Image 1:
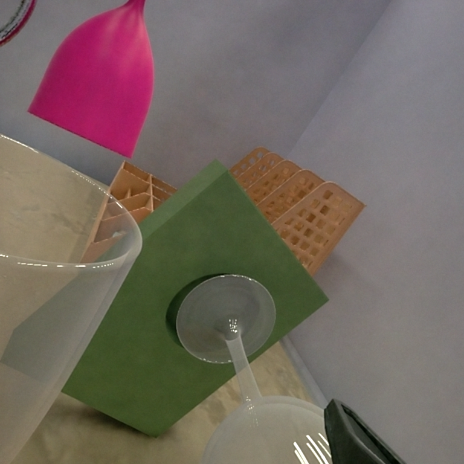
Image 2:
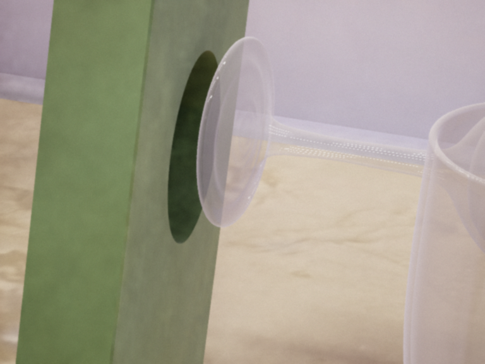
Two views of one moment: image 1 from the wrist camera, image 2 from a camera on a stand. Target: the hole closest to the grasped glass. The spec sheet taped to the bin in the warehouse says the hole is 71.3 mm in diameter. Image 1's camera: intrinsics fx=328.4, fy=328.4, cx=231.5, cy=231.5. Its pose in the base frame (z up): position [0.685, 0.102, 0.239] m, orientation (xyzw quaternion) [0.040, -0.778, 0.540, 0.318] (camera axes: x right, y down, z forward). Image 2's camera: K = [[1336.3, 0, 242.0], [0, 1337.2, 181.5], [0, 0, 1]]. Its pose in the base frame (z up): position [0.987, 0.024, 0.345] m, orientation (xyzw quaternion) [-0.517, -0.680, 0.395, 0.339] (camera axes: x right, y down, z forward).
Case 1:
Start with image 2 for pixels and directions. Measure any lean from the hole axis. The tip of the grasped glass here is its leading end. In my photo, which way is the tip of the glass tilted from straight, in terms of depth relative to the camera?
Away from the camera

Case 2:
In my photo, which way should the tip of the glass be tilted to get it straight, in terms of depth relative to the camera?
Toward the camera

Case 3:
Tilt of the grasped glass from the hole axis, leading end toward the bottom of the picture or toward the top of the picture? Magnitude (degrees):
up, 1 deg

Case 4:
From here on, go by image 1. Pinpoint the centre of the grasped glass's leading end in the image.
[226, 319]

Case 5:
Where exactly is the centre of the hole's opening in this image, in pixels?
[214, 314]

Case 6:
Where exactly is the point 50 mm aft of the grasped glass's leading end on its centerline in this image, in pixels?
[243, 369]

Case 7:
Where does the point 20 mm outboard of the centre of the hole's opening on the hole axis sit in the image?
[221, 333]

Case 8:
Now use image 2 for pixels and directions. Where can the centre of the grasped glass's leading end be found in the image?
[233, 131]

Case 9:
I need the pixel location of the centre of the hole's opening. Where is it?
[195, 147]

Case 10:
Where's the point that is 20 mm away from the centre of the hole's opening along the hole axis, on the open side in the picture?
[248, 155]

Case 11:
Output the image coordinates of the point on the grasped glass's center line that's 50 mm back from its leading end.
[365, 153]

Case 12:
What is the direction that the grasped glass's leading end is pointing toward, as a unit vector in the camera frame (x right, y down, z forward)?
[-0.93, -0.17, 0.33]

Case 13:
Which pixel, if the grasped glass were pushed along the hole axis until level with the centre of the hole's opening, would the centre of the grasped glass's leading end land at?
[197, 126]

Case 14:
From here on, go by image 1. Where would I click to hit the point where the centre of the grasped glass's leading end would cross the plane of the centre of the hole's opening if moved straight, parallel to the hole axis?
[221, 307]
